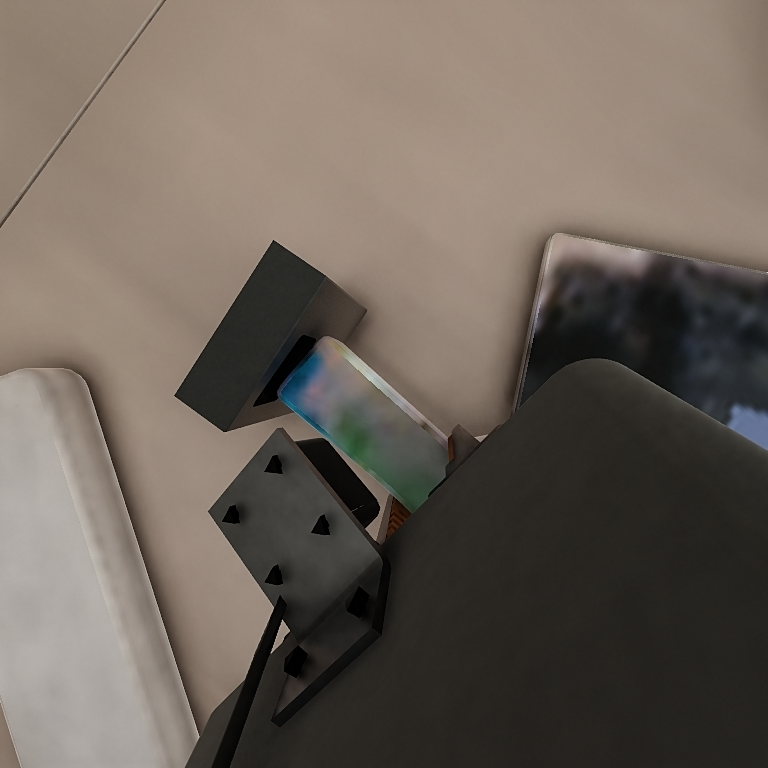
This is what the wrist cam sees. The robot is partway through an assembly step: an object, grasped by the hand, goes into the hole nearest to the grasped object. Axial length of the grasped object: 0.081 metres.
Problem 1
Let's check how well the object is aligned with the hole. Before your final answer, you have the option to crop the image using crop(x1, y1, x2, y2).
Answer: crop(190, 230, 530, 570)
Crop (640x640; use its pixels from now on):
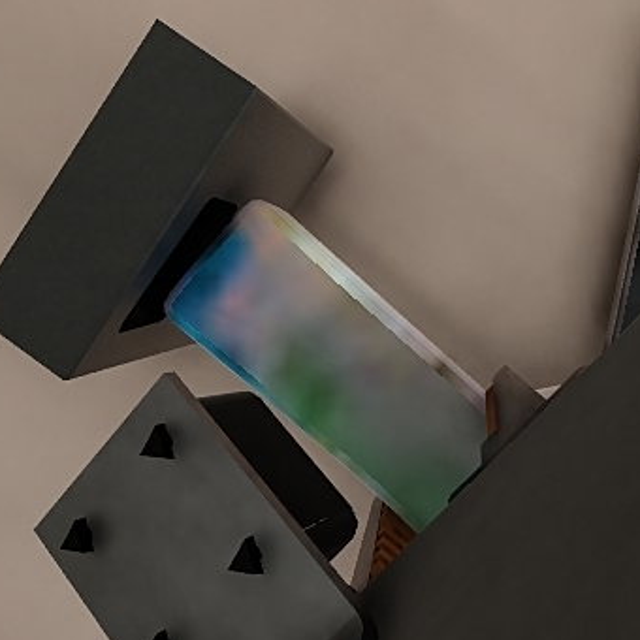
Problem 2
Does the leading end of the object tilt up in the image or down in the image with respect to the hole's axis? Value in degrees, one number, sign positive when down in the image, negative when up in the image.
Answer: -6
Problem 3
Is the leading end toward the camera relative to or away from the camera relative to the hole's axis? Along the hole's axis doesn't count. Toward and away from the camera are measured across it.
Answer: Away
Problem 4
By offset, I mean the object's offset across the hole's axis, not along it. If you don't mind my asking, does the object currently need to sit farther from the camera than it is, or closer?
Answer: closer
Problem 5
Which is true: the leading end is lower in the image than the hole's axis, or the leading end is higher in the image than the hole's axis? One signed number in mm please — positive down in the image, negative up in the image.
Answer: -6.7
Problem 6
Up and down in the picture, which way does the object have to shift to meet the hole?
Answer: Down
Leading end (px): x=217, y=250
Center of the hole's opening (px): x=181, y=265
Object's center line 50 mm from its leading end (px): x=398, y=407
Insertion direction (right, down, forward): [-0.82, -0.57, 0.08]
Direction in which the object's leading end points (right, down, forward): [-0.76, -0.65, 0.08]
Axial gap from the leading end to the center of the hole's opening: 2.3 mm
